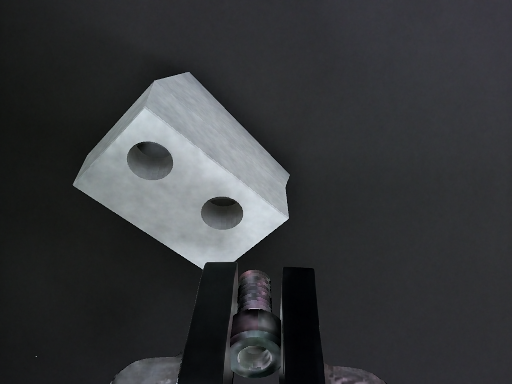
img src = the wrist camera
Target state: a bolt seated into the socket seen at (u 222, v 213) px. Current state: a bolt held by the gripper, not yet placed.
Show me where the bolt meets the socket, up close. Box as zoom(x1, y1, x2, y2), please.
zoom(110, 84, 410, 384)
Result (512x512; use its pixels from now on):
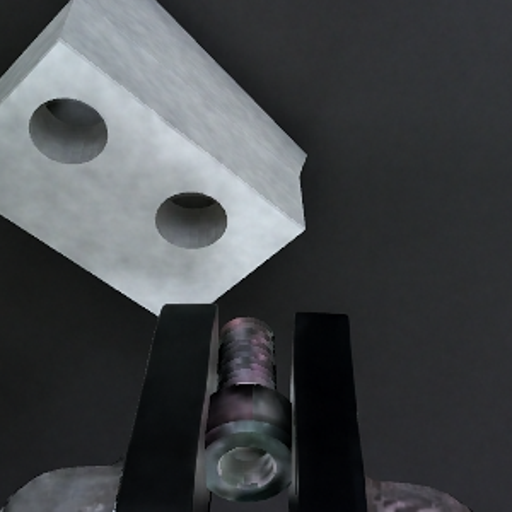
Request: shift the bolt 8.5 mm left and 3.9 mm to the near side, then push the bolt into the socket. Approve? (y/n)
No. Swing the bolt's back end 8.0° to the far side, pivoting on its leading end. Then make that move, and guide it straight in.
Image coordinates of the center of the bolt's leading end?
x=246, y=339
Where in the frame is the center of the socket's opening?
x=191, y=221
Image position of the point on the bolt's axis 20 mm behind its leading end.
x=246, y=445
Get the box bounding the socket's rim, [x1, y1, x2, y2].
[154, 192, 227, 248]
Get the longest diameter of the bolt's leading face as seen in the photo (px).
56 px
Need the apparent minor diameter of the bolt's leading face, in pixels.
45 px
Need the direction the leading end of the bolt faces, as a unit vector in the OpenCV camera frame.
[-0.01, -0.46, 0.89]
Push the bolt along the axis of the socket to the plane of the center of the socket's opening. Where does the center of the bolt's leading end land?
x=244, y=240
